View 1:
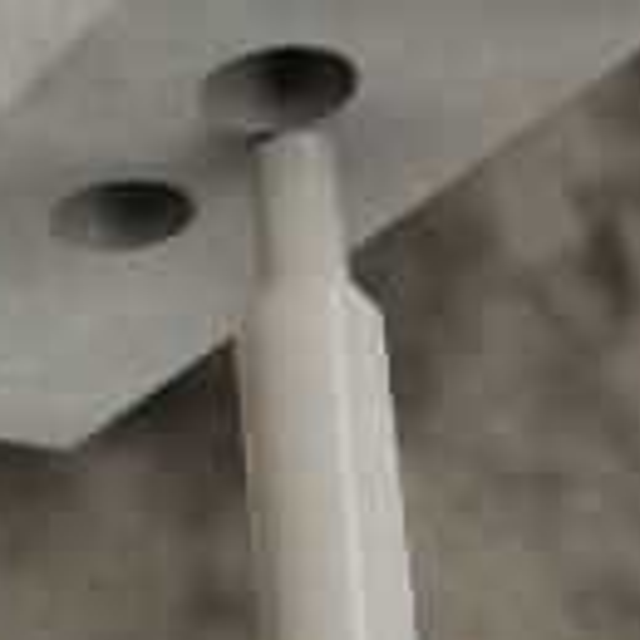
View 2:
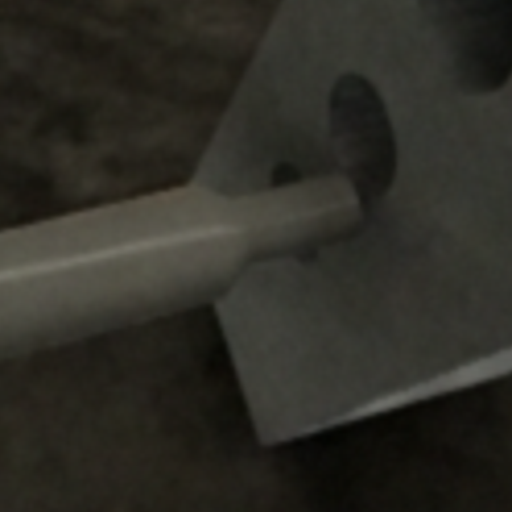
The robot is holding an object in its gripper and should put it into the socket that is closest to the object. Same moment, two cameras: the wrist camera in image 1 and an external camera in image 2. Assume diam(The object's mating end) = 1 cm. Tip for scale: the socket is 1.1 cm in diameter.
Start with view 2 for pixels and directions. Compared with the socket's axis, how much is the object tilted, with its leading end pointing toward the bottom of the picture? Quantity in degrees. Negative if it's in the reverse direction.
0

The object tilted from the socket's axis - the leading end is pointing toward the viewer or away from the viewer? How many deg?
Toward, 1 degree

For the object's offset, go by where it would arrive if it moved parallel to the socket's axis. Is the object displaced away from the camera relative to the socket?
Yes

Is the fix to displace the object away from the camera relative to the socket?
No

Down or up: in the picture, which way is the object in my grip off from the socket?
down
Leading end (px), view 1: (291, 153)
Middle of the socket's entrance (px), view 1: (276, 90)
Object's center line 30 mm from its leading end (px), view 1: (330, 556)
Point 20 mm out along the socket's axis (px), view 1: (305, 360)
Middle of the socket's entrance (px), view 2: (360, 136)
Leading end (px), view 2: (345, 205)
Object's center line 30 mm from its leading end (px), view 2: (13, 291)
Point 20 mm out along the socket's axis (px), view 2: (138, 188)
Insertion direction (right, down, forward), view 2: [0.96, -0.22, 0.19]
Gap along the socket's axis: 1.5 mm
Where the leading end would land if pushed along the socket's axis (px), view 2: (360, 201)
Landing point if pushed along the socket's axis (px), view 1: (289, 134)

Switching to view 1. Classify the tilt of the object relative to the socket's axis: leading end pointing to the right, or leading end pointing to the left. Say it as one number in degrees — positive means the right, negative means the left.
1
